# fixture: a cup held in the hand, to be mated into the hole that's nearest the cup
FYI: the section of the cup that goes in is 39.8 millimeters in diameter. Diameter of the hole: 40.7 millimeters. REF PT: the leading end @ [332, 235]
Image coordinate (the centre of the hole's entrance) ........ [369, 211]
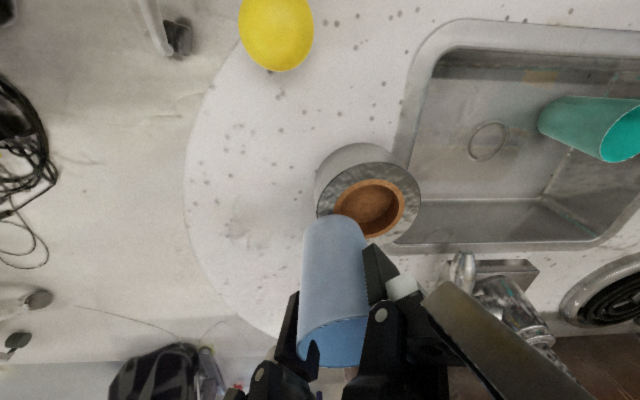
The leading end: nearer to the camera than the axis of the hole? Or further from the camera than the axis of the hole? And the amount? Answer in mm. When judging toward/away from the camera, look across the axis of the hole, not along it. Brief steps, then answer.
Leading end at [332, 235], hole at [369, 211]
Gap along the axis ≈ 10.4 mm
Pushed straight in, it lands at [330, 226]
Its miss has a component of 3.0 px further from the camera
Scale that way ≈ 1.17 px/mm
Offset = 3.0 / 1.17 = 2.6 mm
=> further, 2.6 mm
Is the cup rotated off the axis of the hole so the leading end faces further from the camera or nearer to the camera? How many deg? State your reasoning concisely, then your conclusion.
If it were straight, the cup would be seen about 40° from end-on
It's seen about 46° from end-on
Its tail end leans 46 - 40 = 6° further from the camera, so its leading end points nearer to the camera
=> nearer, 6°
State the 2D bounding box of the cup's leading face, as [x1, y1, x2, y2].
[302, 213, 360, 255]
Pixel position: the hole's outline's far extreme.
[374, 233]
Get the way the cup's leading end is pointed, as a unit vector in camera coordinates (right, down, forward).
[-0.09, -0.59, 0.80]
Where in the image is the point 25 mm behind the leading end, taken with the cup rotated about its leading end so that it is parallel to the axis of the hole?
[337, 264]
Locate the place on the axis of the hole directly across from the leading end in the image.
[373, 220]
